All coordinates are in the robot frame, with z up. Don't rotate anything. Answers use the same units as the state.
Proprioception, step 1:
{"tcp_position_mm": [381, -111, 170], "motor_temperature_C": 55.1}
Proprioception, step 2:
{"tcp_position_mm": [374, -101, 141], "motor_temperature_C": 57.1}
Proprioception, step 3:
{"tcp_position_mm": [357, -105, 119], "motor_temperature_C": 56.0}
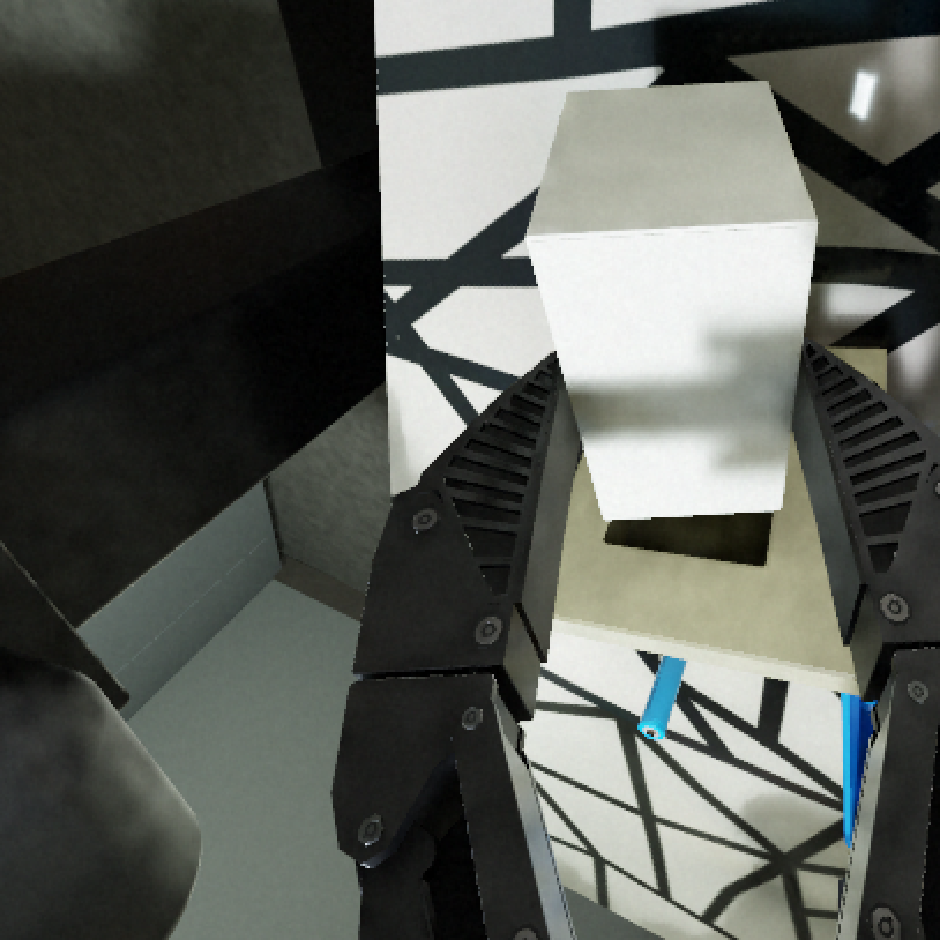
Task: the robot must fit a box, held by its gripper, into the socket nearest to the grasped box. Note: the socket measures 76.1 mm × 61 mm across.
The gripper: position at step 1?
[381, -111, 170]
